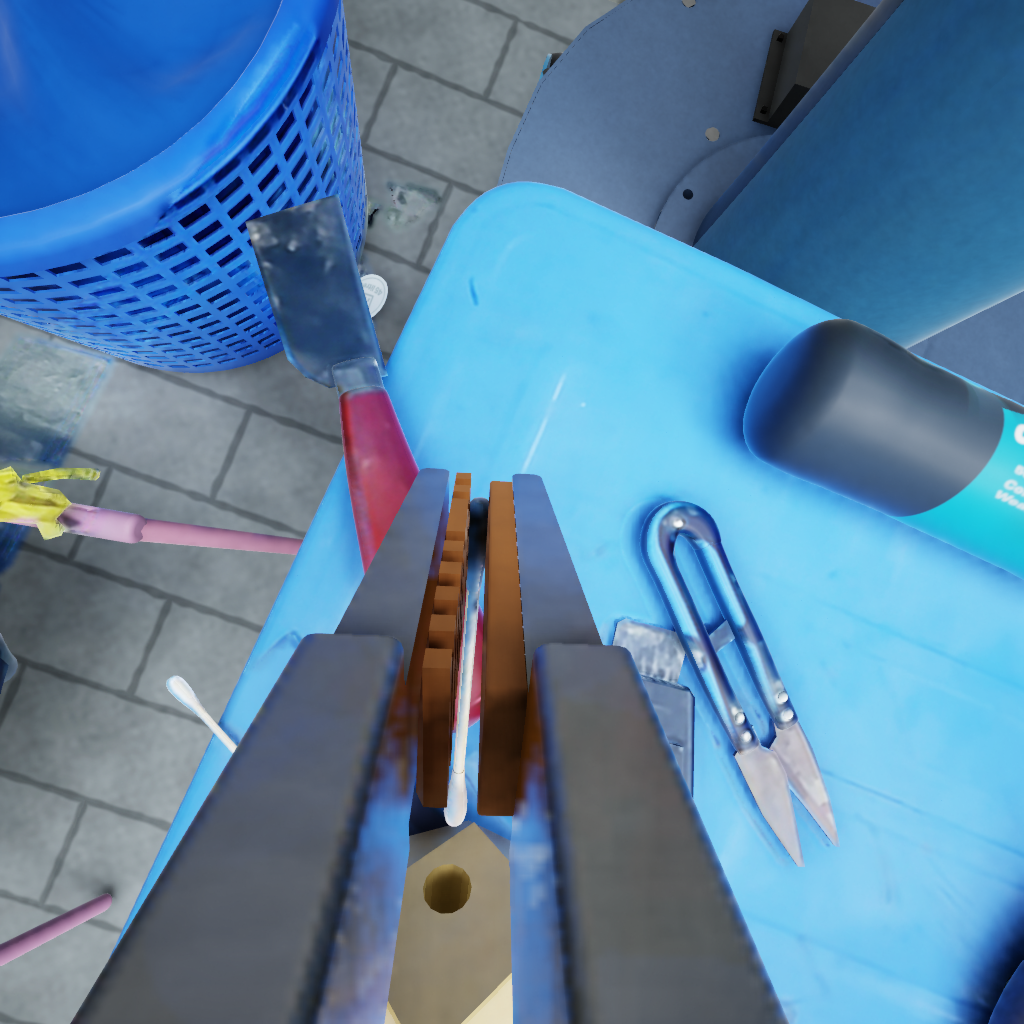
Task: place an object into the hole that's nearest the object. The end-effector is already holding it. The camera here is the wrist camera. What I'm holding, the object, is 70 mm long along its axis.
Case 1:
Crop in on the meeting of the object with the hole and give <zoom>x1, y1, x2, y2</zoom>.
<zoom>310, 650, 640, 980</zoom>
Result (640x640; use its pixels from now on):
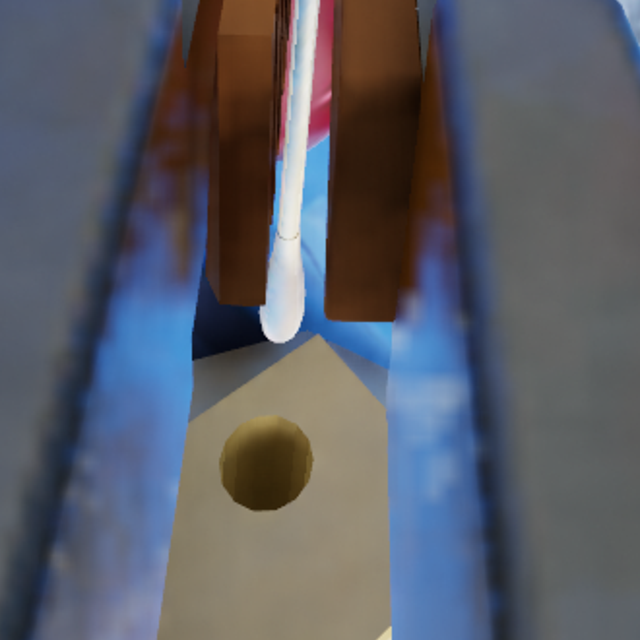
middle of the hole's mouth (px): [266, 461]
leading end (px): [279, 331]
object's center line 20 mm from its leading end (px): [290, 192]
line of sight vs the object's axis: 34°
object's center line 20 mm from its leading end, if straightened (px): [293, 172]
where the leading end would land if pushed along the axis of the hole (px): [267, 476]

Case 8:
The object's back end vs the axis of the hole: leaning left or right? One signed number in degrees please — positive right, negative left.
0

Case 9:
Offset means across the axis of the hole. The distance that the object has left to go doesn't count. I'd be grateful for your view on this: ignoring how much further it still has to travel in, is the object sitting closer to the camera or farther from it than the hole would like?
closer

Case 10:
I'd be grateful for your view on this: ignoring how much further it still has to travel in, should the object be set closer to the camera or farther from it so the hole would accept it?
farther

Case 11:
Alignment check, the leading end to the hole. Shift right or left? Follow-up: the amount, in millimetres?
0 mm

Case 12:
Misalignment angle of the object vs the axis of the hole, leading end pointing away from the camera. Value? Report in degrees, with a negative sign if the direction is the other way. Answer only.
+7
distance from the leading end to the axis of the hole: 2 mm
